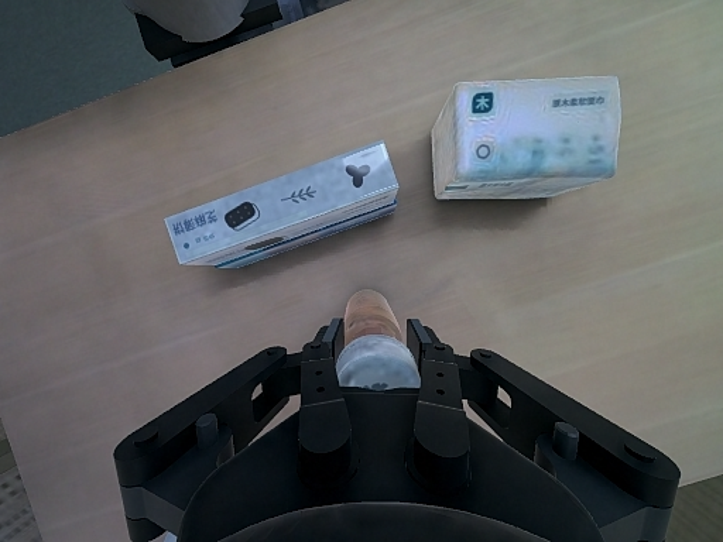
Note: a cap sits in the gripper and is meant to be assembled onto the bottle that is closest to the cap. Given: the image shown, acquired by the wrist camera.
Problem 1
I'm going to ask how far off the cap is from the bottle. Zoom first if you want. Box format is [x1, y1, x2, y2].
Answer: [300, 270, 460, 430]
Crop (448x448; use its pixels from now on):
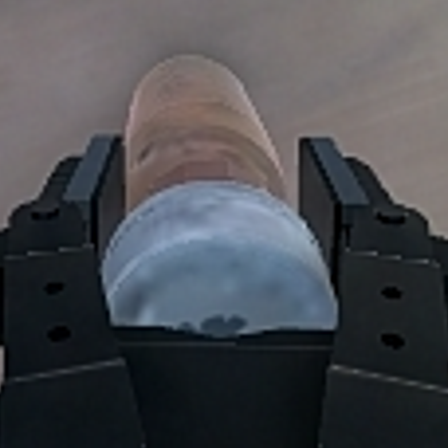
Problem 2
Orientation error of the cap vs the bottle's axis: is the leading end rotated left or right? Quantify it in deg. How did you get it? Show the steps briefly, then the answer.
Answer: Leading end at [212, 285]
10 mm back along its center line: [215, 321]
If it were straight, that would be at [214, 312]
The difference has a component of 0.2 px right
At about 6.04 px/mm, that's 0.2 / 6.04 = 0.0 mm
Its back end leans asin(0.0 / 10) = 0° that way
Answer: 0°
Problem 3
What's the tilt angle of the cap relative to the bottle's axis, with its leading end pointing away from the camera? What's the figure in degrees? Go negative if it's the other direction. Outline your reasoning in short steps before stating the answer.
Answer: If it were straight, the cap would be seen about 24° from end-on
It's seen about 33° from end-on
Its back end leans 33 - 24 = 9° away from the camera, so its leading end points towards the camera
Answer: -9
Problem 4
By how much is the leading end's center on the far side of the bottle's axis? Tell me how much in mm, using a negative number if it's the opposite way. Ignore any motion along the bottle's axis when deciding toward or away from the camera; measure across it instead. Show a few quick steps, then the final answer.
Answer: Leading end at [212, 285], bottle at [209, 255]
Gap along the axis ≈ 21.5 mm
Pushed straight on, it lands at [210, 241]
Its miss has a component of 14.8 px towards the camera
Scale that way ≈ 4.65 px/mm
Offset = 14.8 / 4.65 = 3.2 mm
Answer: -3.2
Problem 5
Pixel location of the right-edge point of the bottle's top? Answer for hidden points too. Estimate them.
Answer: [292, 251]
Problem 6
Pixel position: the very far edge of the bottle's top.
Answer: [214, 337]
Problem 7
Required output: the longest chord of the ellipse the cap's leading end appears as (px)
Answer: 226 px
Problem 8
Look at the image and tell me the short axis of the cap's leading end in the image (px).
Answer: 206 px
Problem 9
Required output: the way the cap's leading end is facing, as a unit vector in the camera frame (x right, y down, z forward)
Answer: [0.02, -0.16, 0.99]
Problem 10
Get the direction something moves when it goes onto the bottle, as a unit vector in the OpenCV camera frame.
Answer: [0.03, -0.01, 1.00]
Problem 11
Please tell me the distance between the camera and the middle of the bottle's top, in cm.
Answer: 14.9 cm
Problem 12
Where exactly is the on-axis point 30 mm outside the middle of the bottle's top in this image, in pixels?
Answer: [214, 327]
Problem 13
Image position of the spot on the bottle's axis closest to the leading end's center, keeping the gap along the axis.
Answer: [212, 303]
